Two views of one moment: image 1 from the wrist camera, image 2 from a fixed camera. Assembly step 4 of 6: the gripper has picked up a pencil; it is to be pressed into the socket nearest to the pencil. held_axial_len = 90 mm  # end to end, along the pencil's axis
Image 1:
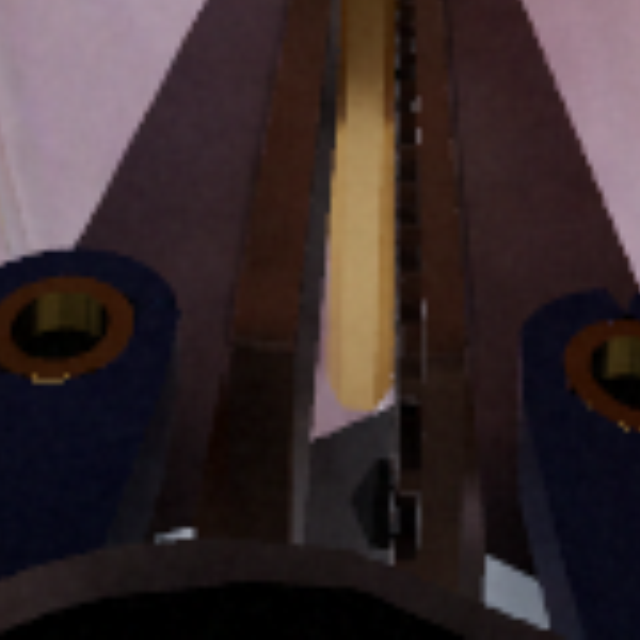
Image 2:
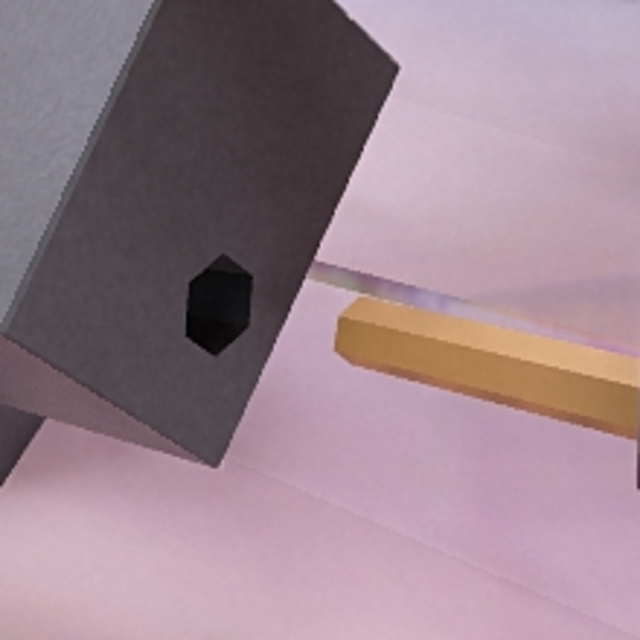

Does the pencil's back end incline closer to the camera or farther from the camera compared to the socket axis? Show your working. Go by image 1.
If it were straight, the pencil would be seen about 35° from end-on
It's seen about 39° from end-on
Its back end leans 39 - 35 = 4° farther from the camera, so its leading end points closer to the camera
So: farther
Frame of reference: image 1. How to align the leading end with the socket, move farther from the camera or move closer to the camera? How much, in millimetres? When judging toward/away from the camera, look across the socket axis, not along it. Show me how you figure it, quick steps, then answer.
Image 1: leading end at (359, 383), socket at (398, 504)
Image 2: leading end at (355, 330), socket at (219, 305)
Let g be the gap along the axis, d the offset away from image 1's camera, and s the offset to the right in image 1
s ≈ -4.3 mm
In image 1 it looks 9.2 mm out along the axis: 0.52 g + 0.85 d + 0.02 s = 9.2
In image 2 it looks 0.1 mm across the axis (down is positive): 0.75 d + 0.67 s = 0.1
Solving: g = 11.4 mm, d = 4.0 mm
So: closer, 4.0 mm
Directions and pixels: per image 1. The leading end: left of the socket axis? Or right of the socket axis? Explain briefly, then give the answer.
Leading end at (359, 383), socket at (398, 504)
Gap along the axis ≈ 11.4 mm
Pushed straight in, it lands at (357, 458)
Its miss has a component of 43.5 px left
Scale that way ≈ 10.0 px/mm
Offset = 43.5 / 10.0 = 4.4 mm
So: left
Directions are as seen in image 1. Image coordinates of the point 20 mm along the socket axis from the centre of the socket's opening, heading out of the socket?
(405, 367)
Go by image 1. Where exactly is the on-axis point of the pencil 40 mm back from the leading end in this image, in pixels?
(367, 46)
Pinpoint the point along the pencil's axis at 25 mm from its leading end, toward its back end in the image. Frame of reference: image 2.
(620, 395)
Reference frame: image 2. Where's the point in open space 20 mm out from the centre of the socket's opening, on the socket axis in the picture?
(392, 336)
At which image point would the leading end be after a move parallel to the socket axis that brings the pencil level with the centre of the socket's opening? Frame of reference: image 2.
(261, 313)
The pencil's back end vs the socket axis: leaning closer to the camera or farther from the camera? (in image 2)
farther
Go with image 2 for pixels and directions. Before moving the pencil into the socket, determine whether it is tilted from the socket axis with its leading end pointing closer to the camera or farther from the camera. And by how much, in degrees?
closer, 3 degrees
